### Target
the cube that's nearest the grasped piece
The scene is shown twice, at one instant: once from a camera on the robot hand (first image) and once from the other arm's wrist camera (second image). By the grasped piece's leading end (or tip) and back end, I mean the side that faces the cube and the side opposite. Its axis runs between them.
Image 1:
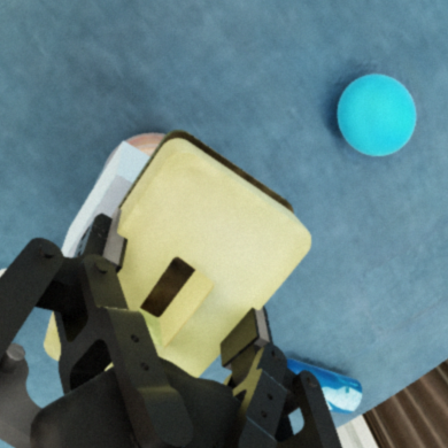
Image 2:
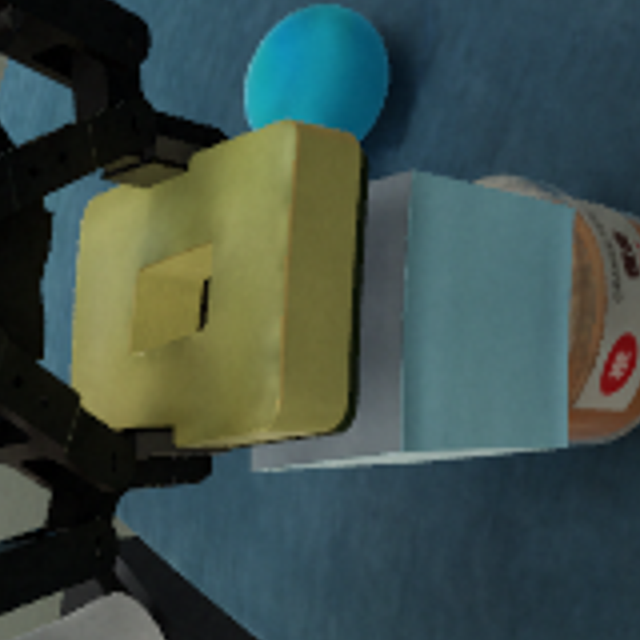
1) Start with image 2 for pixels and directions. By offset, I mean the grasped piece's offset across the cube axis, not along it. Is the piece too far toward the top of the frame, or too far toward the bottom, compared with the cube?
Too far toward the top
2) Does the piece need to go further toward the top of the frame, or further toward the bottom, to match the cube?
Further toward the bottom
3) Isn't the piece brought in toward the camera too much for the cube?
No
